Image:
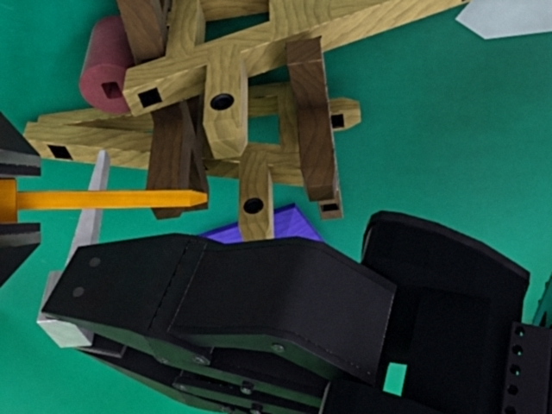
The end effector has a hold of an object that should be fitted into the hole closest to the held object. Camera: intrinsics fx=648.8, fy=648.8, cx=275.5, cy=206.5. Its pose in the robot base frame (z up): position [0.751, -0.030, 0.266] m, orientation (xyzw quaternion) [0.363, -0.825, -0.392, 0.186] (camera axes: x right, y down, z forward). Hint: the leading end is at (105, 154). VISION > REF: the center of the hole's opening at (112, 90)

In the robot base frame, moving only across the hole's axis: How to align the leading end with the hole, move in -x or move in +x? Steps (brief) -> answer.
Move right ≈ -2.5 mm, along [-0.87, -0.49, 0.00]
Move away from the camera ≈ -5.5 mm, along [-0.49, 0.87, 0.00]
x: -2.5 × -0.87 + -5.5 × -0.49 = 4.9 mm
Answer: +x
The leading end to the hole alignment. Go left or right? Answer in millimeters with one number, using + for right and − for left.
-2.5
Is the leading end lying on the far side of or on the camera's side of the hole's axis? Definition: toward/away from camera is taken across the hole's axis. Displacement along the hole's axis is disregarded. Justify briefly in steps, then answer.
Leading end at (105, 154), hole at (112, 90)
Gap along the axis ≈ 34.6 mm
Pushed straight in, it lands at (115, 100)
Its miss has a component of 8.8 px away from the camera
Scale that way ≈ 1.59 px/mm
Offset = 8.8 / 1.59 = 5.5 mm
Answer: Far side
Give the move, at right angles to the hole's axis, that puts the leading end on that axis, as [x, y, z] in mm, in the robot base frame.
[4.9, -3.6, 0.0]
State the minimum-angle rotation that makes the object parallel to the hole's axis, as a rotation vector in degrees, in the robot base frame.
[2, -1, 0]
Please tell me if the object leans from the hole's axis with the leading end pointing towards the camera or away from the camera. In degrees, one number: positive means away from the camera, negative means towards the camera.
-1
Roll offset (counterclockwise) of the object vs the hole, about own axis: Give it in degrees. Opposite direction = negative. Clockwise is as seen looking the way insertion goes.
0
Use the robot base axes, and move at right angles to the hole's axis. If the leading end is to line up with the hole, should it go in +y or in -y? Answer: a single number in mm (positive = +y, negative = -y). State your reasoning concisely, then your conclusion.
Move right ≈ -2.5 mm, along [-0.87, -0.49, 0.00]
Move away from the camera ≈ -5.5 mm, along [-0.49, 0.87, 0.00]
y: -2.5 × -0.49 + -5.5 × 0.87 = -3.6 mm
Answer: -3.6
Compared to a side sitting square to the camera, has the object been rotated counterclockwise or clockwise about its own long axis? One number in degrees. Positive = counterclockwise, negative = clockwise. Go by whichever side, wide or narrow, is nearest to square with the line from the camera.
29
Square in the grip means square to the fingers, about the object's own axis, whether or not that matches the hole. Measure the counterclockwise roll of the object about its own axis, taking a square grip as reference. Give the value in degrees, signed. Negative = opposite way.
2
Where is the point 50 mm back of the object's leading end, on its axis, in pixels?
(83, 250)
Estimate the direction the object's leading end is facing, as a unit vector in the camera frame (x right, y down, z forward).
[0.01, -0.79, 0.62]
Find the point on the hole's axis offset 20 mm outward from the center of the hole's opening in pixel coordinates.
(105, 120)
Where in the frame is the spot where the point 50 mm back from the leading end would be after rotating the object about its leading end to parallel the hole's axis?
(87, 249)
